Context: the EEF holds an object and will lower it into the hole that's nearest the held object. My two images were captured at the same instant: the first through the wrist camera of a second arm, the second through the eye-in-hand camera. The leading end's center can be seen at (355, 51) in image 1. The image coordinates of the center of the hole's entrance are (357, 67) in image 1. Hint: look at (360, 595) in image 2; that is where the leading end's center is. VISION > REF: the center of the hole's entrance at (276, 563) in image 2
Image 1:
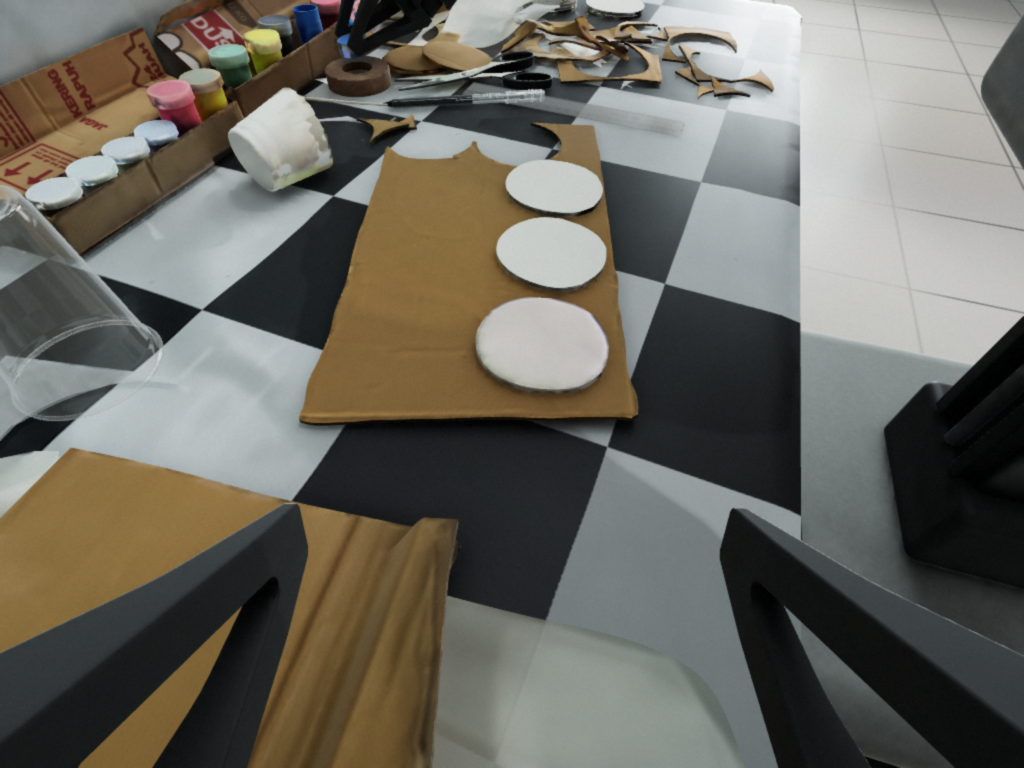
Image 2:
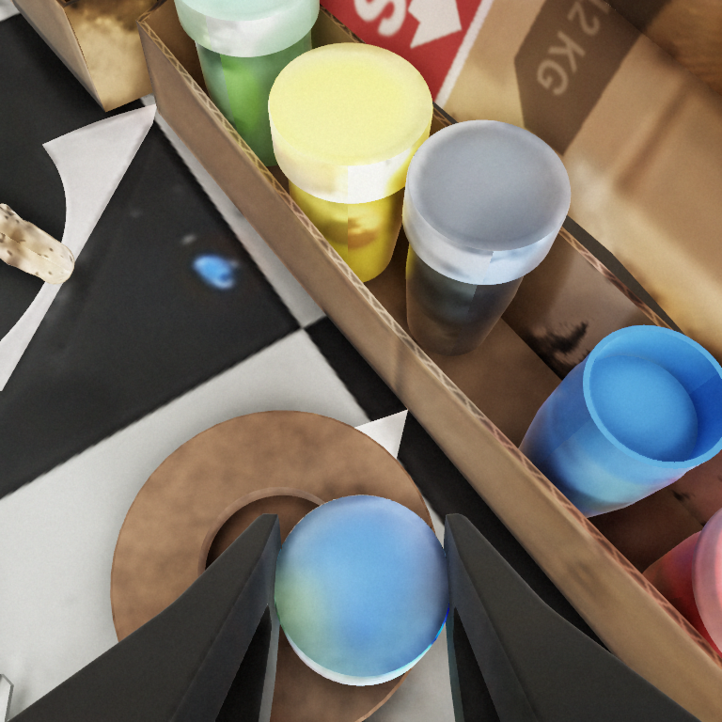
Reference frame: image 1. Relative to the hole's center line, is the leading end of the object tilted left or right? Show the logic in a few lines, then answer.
Leading end at (355, 51)
10 mm back along its center line: (351, 40)
If it were straight, that would be at (352, 40)
The difference has a component of 1.0 px left
At about 1.05 px/mm, that's 1.0 / 1.05 = 1.0 mm
Its tail end leans asin(1.0 / 10) = 6° that way, so its leading end points right
=> right
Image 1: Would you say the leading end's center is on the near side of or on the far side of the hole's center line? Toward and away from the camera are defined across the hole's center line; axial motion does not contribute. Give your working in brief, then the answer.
Leading end at (355, 51), hole at (357, 67)
Gap along the axis ≈ 8.1 mm
Pushed straight in, it lands at (356, 60)
Its miss has a component of 6.7 px to the far side
Scale that way ≈ 0.4 px/mm
Offset = 6.7 / 0.4 = 16.8 mm
=> far side
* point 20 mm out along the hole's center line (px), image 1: (352, 44)
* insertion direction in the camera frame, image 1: [-0.02, 0.64, 0.77]
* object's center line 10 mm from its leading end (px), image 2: (362, 582)
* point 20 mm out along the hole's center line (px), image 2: (265, 546)
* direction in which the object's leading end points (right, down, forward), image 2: [-0.03, 0.50, 0.87]
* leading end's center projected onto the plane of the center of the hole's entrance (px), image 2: (359, 599)
